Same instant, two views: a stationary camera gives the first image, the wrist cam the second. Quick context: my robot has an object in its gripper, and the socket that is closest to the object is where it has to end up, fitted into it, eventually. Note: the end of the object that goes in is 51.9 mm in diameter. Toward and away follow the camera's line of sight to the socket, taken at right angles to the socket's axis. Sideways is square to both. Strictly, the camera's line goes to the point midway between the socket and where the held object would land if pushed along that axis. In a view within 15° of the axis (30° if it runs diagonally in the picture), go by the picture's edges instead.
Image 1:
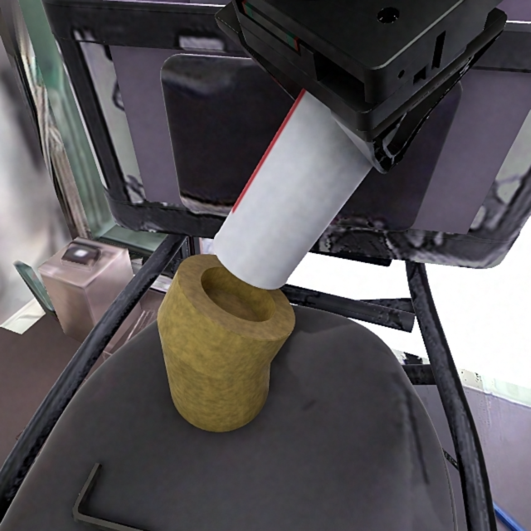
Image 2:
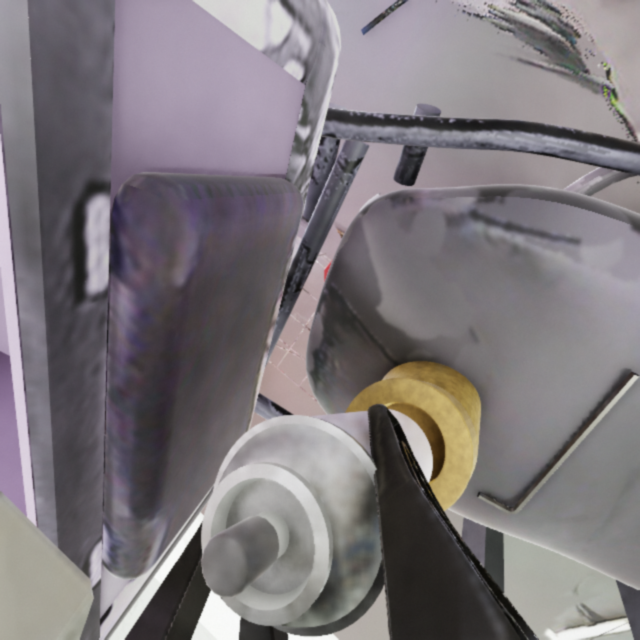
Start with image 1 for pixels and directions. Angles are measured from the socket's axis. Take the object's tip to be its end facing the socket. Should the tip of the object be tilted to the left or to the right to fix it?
The tip should be tilted to the right.
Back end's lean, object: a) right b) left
a
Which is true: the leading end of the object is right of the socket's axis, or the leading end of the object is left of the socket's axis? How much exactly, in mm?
Left, 4 mm
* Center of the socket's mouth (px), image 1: x=239, y=292
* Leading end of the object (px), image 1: x=250, y=259
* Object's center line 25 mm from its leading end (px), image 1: x=271, y=228
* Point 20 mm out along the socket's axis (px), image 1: x=253, y=268
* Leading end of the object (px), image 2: x=384, y=456
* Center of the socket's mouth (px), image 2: x=400, y=445
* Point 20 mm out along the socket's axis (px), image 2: x=391, y=450
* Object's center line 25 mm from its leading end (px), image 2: x=374, y=463
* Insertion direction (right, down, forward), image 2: [0.45, 0.18, 0.87]
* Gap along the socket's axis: 24 mm
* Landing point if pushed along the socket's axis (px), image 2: x=396, y=450
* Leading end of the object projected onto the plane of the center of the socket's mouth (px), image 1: x=233, y=289
